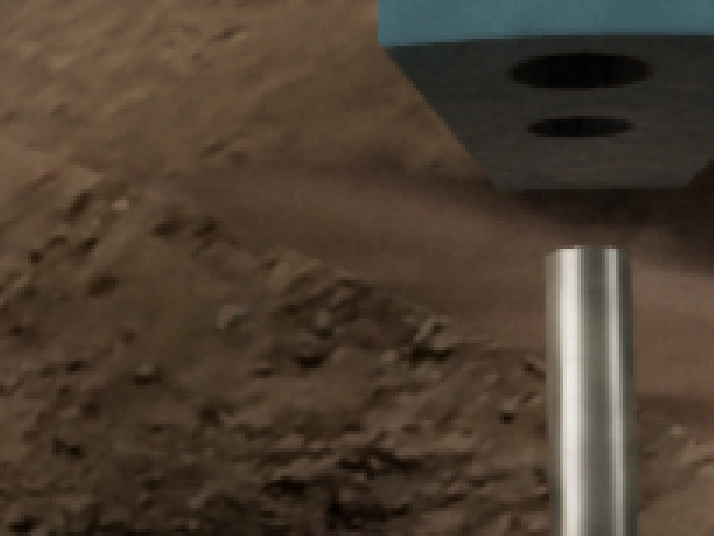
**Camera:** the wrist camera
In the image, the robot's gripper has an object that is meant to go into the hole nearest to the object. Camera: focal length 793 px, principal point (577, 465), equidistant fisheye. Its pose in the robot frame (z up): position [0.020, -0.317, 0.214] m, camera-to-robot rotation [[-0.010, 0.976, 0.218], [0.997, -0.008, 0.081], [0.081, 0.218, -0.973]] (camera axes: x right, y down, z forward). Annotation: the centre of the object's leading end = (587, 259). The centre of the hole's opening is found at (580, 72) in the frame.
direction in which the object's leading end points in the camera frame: [-0.02, -1.00, 0.01]
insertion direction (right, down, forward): [-0.03, -0.97, -0.22]
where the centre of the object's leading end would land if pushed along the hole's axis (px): (582, 71)
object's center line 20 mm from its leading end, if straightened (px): (593, 451)
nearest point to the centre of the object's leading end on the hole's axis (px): (586, 259)

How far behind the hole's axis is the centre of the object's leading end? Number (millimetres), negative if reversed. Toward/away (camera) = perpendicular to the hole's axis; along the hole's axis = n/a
0

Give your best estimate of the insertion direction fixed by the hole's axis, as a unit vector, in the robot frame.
[-1.00, -0.04, 0.00]

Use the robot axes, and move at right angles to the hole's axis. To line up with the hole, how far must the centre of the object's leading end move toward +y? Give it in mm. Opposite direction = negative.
0

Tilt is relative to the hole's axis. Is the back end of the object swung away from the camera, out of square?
No

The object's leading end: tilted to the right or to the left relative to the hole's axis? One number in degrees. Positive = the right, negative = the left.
0
